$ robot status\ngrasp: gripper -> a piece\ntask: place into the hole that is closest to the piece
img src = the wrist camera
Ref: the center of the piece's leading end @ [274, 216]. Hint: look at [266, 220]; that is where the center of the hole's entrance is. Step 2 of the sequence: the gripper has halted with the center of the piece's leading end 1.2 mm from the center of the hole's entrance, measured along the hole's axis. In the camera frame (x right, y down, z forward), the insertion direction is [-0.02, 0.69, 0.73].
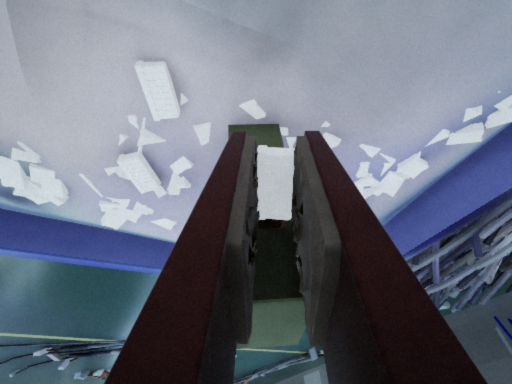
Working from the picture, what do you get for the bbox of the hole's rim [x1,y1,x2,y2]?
[247, 211, 285, 229]

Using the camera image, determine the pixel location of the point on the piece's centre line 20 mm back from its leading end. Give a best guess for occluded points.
[276, 150]

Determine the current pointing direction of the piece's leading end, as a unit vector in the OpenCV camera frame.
[0.02, 0.85, 0.52]

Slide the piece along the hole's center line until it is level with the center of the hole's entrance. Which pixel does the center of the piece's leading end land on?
[274, 218]

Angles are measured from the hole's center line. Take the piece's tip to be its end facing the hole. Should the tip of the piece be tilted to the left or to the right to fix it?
The tip should be tilted to the left.

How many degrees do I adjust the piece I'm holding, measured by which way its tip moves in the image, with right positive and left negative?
-4°

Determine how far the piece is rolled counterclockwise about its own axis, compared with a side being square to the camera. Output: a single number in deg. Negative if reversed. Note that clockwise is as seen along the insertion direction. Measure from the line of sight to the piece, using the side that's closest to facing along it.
-5

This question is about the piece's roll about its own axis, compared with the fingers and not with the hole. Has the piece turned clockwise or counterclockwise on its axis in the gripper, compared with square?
Clockwise

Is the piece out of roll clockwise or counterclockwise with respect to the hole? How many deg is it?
Clockwise, 13°

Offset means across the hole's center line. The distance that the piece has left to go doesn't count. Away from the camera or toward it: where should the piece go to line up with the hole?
Toward it

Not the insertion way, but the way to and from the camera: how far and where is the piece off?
1 mm too far from the camera

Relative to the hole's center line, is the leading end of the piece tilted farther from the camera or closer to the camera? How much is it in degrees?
Closer, 15°

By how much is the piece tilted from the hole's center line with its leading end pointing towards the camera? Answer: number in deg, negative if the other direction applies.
15
